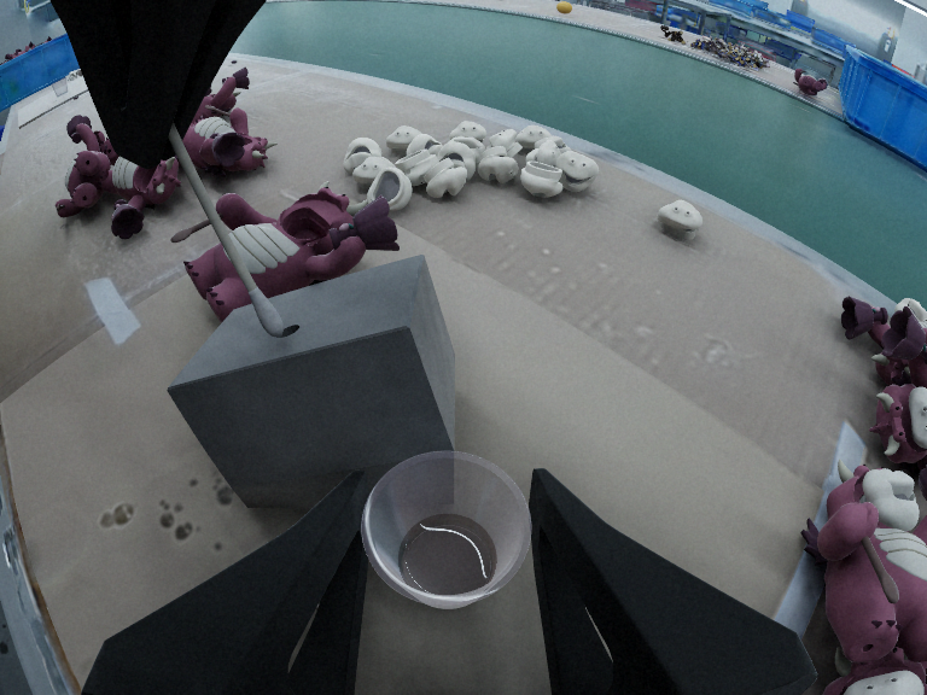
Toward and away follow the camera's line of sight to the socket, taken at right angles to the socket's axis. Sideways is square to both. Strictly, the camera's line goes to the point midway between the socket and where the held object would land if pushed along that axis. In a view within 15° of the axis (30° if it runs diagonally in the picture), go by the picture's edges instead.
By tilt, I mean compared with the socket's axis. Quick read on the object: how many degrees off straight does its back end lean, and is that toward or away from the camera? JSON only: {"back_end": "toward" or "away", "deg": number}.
{"back_end": "toward", "deg": 2.7}
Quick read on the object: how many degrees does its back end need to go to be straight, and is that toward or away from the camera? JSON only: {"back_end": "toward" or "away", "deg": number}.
{"back_end": "away", "deg": 2.7}
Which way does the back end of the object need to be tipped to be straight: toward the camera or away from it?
The back end needs to be tipped away from the camera.
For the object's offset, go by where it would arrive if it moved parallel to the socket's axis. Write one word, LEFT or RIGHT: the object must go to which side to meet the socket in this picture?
RIGHT
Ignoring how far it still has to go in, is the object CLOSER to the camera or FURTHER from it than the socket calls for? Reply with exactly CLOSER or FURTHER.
CLOSER
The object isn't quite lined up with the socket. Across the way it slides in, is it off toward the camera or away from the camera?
toward
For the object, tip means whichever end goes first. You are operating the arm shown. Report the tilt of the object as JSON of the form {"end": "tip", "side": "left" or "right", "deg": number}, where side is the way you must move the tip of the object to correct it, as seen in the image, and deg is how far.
{"end": "tip", "side": "left", "deg": 5.4}
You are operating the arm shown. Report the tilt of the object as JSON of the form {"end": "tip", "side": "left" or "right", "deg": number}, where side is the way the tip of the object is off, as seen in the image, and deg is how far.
{"end": "tip", "side": "right", "deg": 5.4}
